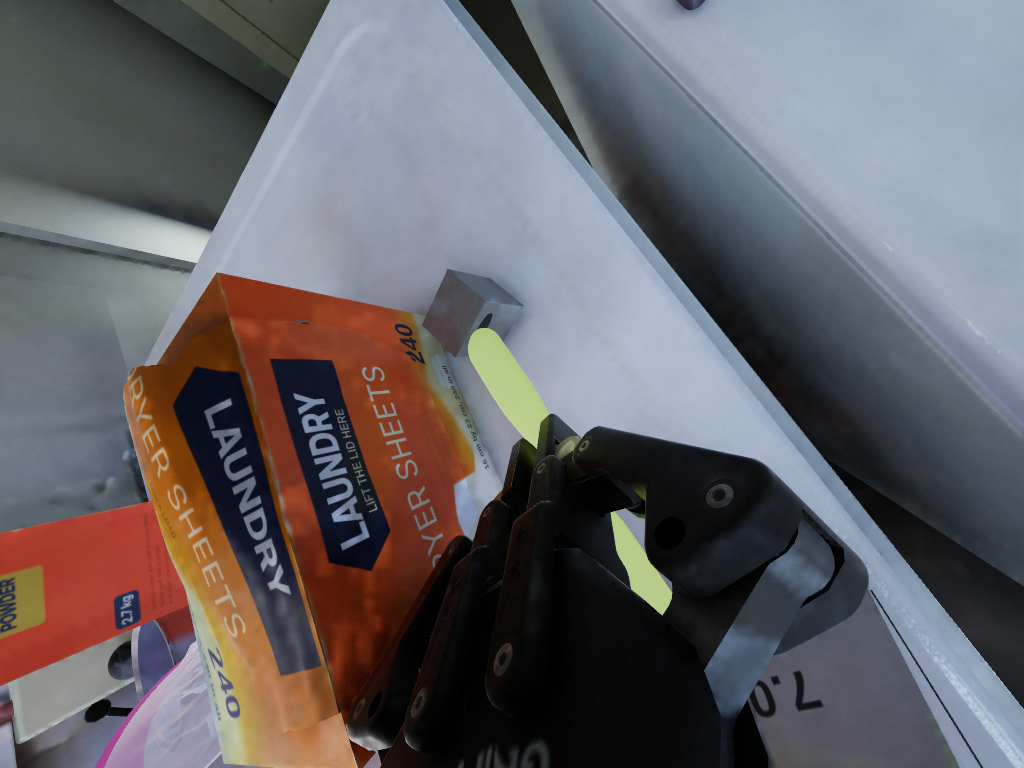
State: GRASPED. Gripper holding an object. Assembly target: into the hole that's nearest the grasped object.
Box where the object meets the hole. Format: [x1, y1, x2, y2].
[420, 260, 630, 470]
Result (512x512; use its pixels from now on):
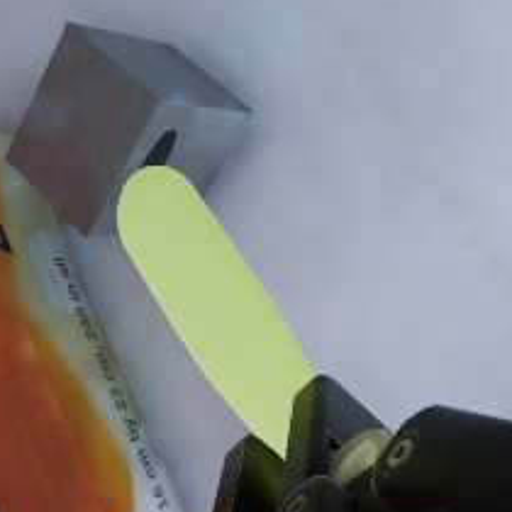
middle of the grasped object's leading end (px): [132, 177]
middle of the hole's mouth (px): [148, 172]
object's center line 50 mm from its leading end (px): [253, 364]
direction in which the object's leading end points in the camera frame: [-0.52, -0.80, 0.31]
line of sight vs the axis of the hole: 60 deg
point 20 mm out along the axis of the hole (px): [208, 226]
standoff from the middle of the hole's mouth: 2 mm
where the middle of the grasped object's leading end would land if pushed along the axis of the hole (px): [127, 172]

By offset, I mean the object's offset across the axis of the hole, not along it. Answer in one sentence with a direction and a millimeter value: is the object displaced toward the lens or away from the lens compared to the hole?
It is displaced 7 mm toward the lens.

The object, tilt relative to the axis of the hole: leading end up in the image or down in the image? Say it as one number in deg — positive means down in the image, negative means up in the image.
-13

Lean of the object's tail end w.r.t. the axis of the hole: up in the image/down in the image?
down

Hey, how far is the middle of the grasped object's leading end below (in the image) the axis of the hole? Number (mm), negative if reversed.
+3

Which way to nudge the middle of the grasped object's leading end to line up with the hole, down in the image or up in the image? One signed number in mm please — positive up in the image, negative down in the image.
+3
